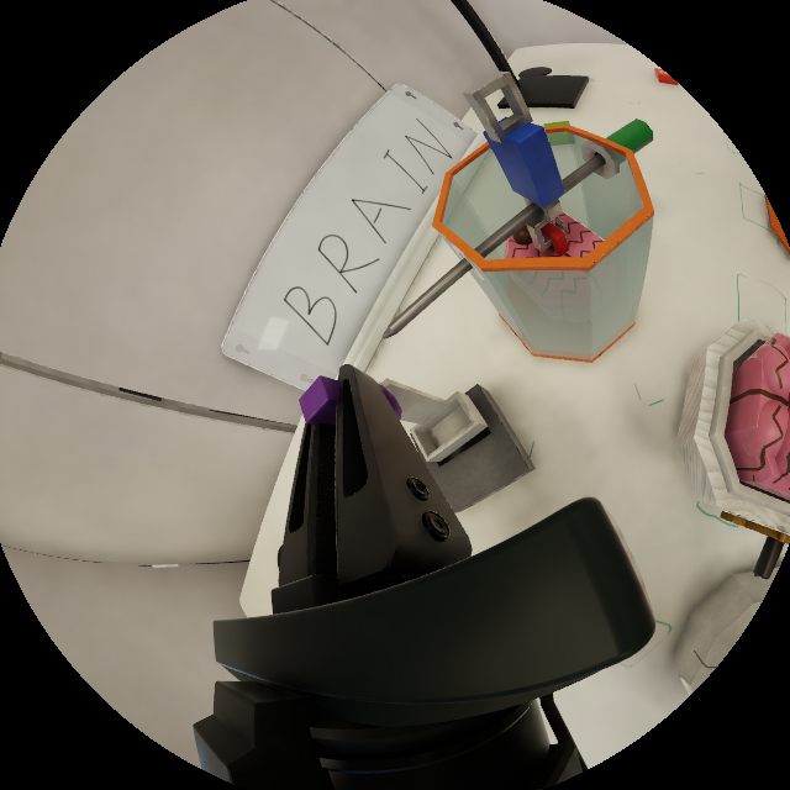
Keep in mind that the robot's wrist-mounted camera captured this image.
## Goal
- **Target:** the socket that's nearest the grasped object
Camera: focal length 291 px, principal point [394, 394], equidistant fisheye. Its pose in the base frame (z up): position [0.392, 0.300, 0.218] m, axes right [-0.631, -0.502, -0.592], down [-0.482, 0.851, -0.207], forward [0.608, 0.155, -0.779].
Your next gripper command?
Roll the grasped object 2° clockwise, as seen from its back end. Shift the grasped object 2.6 mm down in the image and 1.7 mm farther from the camera. Then slide it straight in.
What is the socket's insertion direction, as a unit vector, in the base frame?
[0.00, 0.00, -1.00]
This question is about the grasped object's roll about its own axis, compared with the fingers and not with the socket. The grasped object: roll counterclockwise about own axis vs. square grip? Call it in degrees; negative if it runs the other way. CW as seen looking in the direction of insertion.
+1
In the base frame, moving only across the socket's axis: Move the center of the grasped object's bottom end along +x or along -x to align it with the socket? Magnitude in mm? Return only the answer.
+x, 0.6 mm
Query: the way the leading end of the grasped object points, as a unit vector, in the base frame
[0.01, -0.02, -1.00]
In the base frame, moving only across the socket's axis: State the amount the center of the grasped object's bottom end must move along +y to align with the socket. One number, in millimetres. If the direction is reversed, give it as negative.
+3.0
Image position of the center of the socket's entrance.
[455, 433]
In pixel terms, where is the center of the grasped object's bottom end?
[454, 429]
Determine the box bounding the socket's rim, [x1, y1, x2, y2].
[422, 399, 491, 467]
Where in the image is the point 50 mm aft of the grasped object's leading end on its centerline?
[408, 420]
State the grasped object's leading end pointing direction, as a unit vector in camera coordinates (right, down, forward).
[0.60, 0.18, 0.78]
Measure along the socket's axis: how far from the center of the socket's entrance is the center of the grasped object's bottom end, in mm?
6.7 mm
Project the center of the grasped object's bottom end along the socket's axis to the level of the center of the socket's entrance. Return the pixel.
[458, 430]
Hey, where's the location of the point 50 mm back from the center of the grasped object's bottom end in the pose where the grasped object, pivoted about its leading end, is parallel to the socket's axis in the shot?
[408, 417]
